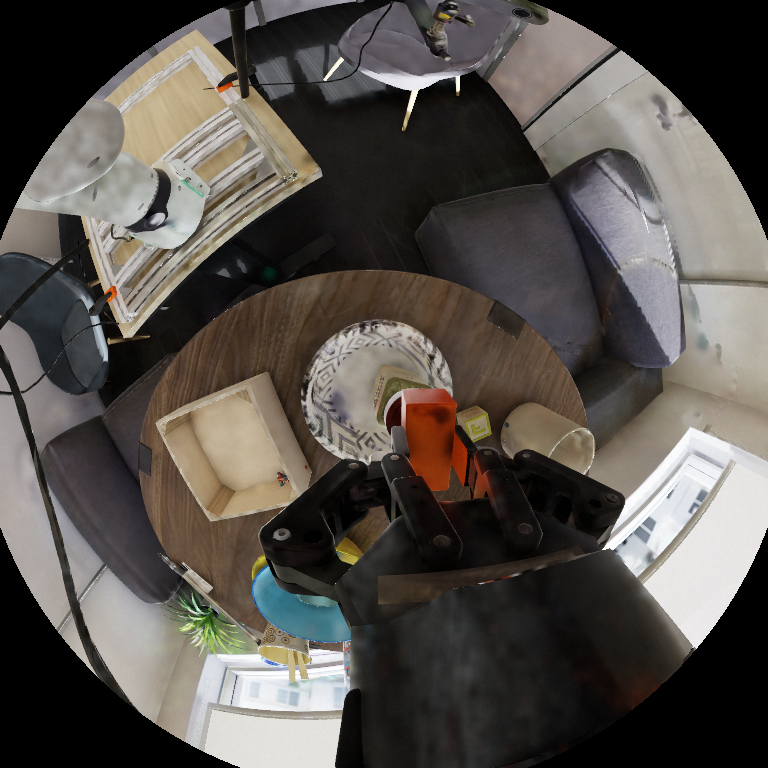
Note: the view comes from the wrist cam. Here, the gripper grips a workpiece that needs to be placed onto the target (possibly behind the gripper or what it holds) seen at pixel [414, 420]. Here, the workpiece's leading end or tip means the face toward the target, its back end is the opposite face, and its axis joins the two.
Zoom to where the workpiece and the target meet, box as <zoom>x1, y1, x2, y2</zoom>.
<zoom>360, 370, 480, 490</zoom>
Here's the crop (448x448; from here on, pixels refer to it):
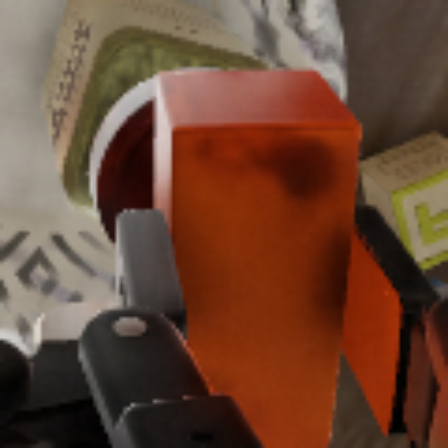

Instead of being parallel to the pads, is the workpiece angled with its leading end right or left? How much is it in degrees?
1° right

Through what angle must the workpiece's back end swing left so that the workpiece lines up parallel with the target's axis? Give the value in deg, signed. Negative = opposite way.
-5

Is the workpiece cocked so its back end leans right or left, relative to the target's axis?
left

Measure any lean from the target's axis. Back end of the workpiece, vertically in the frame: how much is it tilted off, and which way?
3°, down

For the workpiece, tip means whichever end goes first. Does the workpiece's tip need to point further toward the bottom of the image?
Yes

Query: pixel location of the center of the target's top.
(205, 187)

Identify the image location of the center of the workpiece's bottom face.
(232, 226)

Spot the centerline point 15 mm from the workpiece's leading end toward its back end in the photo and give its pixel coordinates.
(245, 263)

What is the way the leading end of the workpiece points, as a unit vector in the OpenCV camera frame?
[-0.02, -0.27, 0.96]

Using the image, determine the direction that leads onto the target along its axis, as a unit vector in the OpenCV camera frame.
[-0.11, -0.22, 0.97]

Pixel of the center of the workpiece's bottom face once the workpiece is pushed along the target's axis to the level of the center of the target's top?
(208, 187)
